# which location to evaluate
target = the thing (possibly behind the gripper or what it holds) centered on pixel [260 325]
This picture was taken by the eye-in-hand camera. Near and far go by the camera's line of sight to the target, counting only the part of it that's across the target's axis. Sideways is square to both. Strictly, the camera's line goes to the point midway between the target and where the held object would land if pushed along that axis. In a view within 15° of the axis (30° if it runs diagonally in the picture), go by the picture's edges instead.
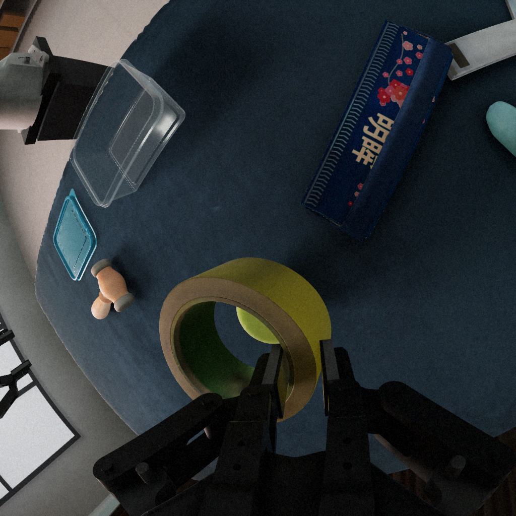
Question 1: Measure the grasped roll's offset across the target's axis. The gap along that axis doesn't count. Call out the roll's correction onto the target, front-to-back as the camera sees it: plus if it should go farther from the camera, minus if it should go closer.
+3.4 mm
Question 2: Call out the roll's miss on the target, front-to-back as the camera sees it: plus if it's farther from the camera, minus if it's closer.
-3.4 mm
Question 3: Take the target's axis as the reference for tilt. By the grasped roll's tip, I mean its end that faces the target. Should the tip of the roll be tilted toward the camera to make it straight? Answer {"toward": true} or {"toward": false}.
{"toward": true}
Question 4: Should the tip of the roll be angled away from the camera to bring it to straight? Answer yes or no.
no
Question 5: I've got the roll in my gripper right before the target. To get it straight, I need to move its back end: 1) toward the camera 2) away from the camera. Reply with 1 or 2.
2
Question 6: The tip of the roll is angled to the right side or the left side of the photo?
It is angled to the right side.
